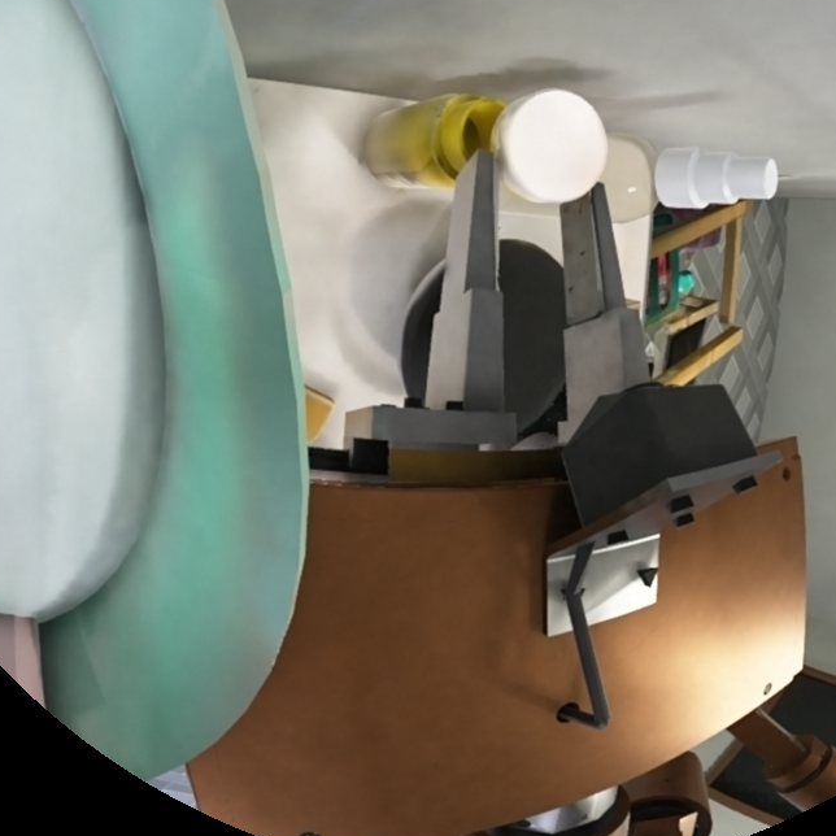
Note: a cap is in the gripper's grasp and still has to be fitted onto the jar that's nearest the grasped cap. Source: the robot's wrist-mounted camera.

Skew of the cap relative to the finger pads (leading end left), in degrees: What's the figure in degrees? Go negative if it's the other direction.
-4
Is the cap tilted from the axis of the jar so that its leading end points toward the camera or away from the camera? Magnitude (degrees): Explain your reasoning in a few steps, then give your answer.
If it were straight, the cap would be seen about 43° from end-on
It's seen about 24° from end-on
Its back end leans 43 - 24 = 19° toward the camera, so its leading end points away from the camera
=> away, 19°
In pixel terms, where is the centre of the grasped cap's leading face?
(539, 148)
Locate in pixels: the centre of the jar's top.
(491, 137)
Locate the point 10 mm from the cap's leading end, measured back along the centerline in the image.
(554, 145)
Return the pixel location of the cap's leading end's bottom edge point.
(545, 201)
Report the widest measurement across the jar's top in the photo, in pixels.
79 px
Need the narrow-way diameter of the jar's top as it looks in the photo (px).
63 px
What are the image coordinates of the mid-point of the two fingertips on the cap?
(531, 183)
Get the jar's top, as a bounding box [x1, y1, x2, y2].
[459, 98, 521, 176]
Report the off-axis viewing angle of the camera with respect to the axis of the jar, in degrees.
37°
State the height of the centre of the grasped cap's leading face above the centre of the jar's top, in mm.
22.3 mm
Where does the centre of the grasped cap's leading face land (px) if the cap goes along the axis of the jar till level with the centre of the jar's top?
(493, 151)
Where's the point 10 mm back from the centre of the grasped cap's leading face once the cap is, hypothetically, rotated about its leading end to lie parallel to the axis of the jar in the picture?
(564, 146)
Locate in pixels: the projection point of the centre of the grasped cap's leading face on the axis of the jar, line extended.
(537, 131)
